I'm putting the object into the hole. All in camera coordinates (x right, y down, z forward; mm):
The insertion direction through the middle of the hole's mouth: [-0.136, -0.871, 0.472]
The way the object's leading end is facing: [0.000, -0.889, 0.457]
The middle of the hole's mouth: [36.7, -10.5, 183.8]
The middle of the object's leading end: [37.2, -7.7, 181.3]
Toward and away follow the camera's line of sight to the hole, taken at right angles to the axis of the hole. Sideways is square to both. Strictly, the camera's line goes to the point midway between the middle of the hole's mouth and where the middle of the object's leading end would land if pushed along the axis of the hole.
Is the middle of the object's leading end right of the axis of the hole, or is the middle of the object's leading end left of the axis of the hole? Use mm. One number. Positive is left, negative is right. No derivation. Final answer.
-0.2
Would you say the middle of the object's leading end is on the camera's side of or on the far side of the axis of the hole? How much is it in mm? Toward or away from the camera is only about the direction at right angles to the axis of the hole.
0.8 mm to the camera's side
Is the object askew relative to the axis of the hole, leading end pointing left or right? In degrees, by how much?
8 deg right
